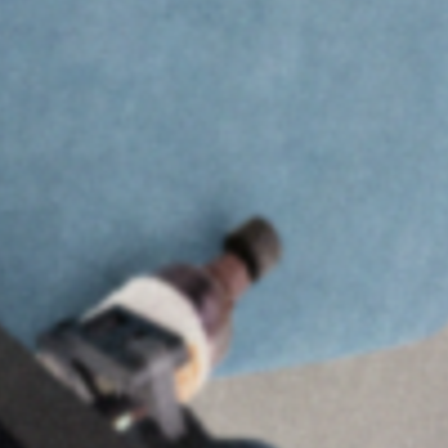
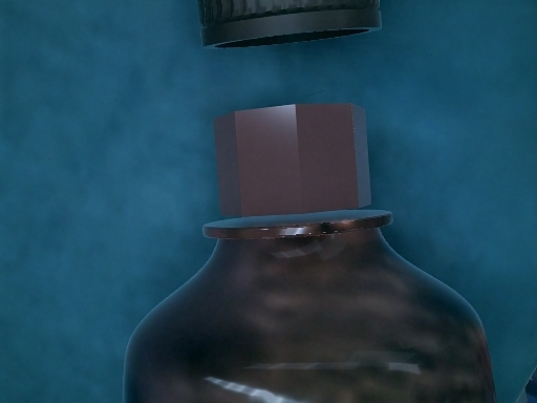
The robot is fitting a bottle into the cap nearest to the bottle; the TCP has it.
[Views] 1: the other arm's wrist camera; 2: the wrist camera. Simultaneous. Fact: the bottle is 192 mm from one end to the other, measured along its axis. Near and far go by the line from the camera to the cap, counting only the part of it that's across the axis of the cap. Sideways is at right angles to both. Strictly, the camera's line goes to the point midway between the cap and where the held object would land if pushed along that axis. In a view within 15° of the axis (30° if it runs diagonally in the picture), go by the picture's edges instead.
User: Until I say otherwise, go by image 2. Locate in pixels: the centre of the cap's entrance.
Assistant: (291, 38)
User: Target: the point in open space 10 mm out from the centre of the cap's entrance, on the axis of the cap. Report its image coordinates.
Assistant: (296, 97)
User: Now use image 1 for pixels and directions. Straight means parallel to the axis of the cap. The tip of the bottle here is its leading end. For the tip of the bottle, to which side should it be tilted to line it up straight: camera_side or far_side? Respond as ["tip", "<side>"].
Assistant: ["tip", "camera_side"]
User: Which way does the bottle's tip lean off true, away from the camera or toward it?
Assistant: Away
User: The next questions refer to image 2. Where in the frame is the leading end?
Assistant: (289, 113)
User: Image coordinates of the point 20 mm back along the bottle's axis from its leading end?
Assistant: (298, 232)
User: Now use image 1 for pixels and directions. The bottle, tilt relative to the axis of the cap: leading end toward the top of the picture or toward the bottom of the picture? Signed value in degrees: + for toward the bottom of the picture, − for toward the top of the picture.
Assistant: -5
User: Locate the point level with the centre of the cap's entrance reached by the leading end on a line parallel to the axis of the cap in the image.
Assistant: (247, 261)
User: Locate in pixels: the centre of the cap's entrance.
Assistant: (240, 259)
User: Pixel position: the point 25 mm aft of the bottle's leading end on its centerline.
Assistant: (202, 301)
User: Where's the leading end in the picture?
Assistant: (231, 273)
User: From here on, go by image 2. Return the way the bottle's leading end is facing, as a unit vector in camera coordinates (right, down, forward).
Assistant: [-0.07, -1.00, -0.04]
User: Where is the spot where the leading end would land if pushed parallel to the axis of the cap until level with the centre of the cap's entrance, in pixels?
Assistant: (282, 37)
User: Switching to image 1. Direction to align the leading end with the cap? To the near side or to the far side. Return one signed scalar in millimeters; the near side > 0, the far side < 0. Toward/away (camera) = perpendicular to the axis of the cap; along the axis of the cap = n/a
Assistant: -5.4
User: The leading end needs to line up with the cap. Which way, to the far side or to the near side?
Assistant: far side
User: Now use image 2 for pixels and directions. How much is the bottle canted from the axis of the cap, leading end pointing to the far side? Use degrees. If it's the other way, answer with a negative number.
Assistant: 9
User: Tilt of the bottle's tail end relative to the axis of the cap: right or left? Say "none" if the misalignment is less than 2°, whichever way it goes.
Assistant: none
